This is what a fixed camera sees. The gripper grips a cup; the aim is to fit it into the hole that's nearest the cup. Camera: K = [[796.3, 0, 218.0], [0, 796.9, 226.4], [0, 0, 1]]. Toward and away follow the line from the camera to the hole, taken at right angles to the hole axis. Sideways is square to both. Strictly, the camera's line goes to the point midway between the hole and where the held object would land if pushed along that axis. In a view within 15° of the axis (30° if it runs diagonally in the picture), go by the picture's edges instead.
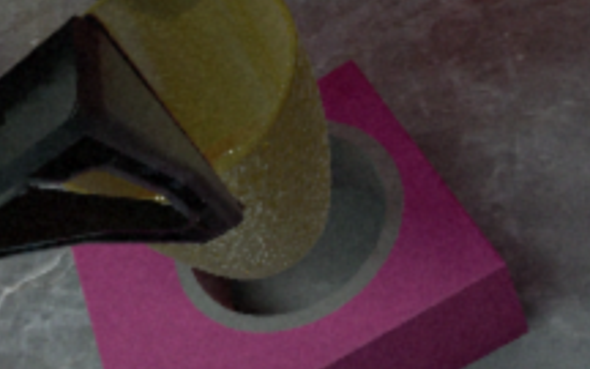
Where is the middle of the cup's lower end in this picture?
[257, 211]

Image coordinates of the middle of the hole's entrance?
[282, 219]

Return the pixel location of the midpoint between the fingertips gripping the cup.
[200, 103]

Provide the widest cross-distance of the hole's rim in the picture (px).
214 px

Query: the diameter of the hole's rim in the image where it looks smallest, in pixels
165 px

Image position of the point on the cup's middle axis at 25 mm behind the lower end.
[231, 176]

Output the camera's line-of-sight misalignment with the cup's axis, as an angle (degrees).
32.1 deg

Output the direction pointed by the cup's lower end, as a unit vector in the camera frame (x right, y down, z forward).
[0.36, 0.41, 0.84]

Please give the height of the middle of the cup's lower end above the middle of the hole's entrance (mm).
3.6 mm

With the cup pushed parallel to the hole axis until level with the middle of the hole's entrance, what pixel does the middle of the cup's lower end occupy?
[261, 216]

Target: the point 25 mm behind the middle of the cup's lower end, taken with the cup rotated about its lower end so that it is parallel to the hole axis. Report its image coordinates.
[225, 169]

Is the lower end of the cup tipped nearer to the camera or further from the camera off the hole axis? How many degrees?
Further, 8.7 deg

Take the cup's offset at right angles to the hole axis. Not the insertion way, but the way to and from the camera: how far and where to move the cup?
6.3 mm closer to the camera

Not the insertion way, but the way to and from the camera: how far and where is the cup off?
6.3 mm too far from the camera

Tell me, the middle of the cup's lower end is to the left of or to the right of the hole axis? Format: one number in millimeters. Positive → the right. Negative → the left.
-5.0

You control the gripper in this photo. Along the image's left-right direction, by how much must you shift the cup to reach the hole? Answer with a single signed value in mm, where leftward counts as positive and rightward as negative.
-5.0 mm
